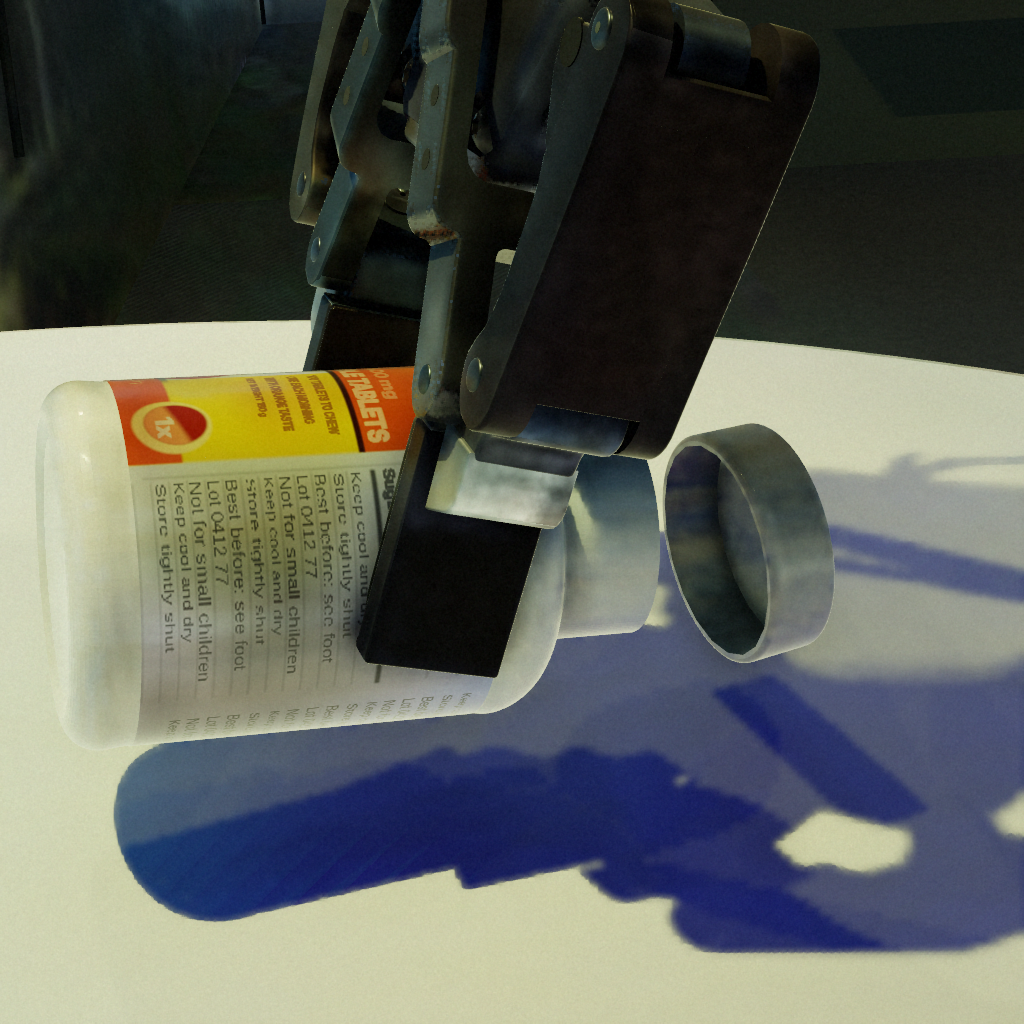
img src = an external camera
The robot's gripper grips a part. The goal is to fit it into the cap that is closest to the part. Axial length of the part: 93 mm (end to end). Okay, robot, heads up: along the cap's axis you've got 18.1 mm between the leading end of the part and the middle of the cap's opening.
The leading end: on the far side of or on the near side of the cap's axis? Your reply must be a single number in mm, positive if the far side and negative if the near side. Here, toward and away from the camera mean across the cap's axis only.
-6.2
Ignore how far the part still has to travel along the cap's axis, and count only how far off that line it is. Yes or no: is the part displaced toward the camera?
Yes
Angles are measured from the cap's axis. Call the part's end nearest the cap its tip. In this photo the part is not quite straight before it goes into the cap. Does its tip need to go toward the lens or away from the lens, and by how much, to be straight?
Away from the lens, 2°
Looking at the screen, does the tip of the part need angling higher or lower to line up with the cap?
Higher
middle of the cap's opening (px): [714, 550]
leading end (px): [621, 527]
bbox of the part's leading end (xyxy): [587, 422, 659, 632]
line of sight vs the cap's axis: 65°
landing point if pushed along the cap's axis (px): [718, 503]
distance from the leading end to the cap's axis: 9.7 mm
